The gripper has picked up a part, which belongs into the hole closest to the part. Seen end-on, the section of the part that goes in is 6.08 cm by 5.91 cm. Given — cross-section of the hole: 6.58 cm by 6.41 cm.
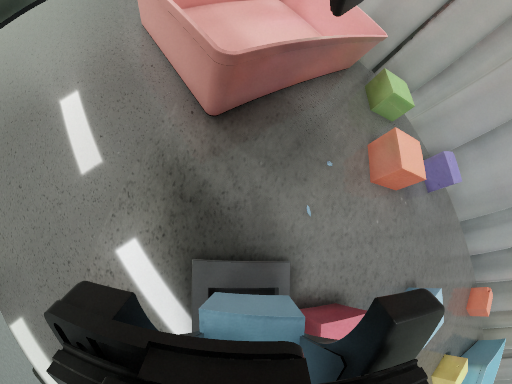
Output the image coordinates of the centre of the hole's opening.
[244, 321]
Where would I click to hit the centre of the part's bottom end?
[250, 327]
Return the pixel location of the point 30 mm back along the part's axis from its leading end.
[250, 340]
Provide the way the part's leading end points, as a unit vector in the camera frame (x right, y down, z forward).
[-0.01, 0.27, 0.96]
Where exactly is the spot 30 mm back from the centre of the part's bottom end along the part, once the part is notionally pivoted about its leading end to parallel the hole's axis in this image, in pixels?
[262, 339]
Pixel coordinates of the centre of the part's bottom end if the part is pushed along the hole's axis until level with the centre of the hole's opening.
[244, 320]
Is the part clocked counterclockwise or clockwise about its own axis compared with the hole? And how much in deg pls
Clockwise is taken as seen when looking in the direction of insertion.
Clockwise, 1 deg
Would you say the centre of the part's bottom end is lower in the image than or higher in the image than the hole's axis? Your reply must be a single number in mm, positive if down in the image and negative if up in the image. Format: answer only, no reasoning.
-0.3
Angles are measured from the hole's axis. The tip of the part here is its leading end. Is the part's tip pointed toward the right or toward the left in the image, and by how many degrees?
Toward the right, 16°
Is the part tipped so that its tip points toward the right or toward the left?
Its tip points toward the right.
